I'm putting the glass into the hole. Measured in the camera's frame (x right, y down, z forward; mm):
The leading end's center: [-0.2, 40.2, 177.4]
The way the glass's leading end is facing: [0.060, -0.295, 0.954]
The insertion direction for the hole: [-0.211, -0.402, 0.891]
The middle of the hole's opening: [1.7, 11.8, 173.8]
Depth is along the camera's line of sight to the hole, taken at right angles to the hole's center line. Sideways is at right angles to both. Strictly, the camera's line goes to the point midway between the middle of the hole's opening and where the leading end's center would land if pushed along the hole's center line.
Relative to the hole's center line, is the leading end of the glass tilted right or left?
right

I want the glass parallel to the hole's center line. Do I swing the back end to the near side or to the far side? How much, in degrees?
far side, 12°

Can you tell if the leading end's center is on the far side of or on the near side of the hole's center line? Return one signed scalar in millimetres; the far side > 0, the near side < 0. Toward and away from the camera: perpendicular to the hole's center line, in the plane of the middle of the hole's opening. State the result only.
25

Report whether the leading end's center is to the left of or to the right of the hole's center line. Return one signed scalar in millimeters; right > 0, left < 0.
-12
